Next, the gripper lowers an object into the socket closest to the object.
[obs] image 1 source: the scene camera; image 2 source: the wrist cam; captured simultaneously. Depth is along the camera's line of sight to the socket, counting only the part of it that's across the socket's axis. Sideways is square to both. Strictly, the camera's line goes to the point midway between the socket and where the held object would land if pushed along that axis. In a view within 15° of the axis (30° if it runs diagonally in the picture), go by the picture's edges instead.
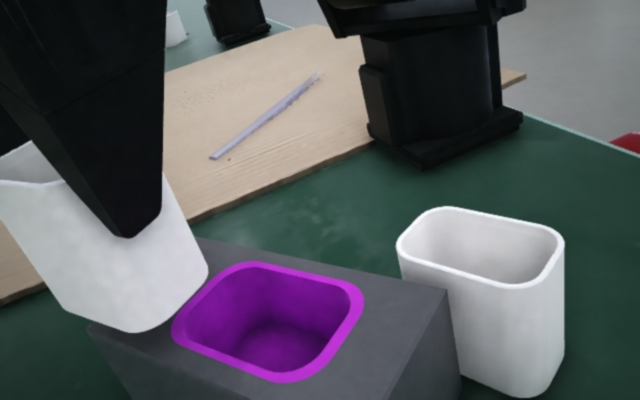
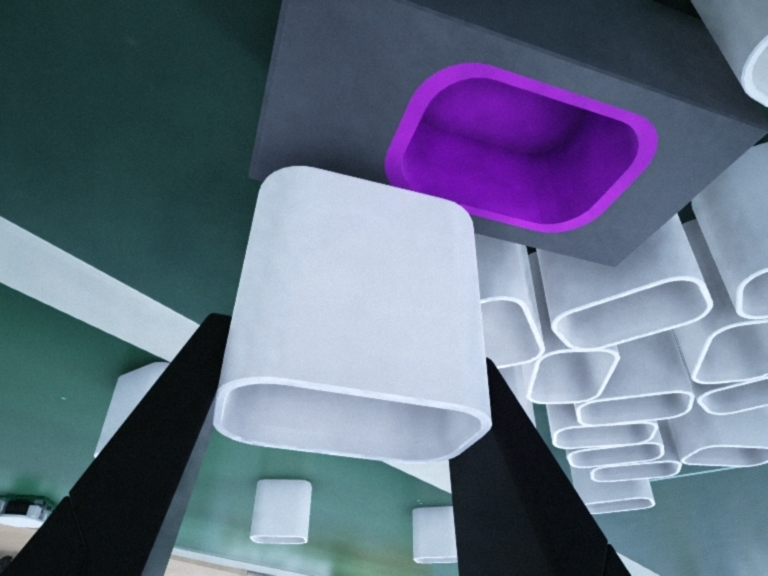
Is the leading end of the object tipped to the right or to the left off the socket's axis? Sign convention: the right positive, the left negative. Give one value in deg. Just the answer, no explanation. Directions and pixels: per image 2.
+1
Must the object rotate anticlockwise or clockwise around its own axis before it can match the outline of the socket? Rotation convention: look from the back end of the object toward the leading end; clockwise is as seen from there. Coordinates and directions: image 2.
Clockwise
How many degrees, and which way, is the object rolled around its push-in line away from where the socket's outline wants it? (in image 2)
2° counterclockwise.
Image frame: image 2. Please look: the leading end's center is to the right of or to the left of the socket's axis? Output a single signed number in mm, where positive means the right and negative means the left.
-32.6
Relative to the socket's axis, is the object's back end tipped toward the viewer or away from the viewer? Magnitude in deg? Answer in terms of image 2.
0°
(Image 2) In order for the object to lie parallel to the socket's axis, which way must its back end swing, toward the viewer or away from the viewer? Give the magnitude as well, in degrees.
0°
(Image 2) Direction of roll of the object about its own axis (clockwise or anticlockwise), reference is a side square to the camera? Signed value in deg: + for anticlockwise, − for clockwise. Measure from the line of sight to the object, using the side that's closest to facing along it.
-13
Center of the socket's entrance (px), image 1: [264, 312]
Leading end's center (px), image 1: [135, 287]
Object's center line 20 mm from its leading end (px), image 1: [100, 228]
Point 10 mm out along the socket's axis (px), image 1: [252, 285]
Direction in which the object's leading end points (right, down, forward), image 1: [0.25, 0.83, 0.49]
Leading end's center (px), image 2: [362, 228]
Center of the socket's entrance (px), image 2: [517, 161]
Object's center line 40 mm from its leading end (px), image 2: [351, 416]
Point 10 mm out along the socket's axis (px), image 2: [524, 195]
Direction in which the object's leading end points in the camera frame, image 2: [0.02, -0.82, 0.58]
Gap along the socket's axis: 14.8 mm
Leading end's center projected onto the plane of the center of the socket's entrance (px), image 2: [364, 177]
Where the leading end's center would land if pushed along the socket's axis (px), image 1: [157, 325]
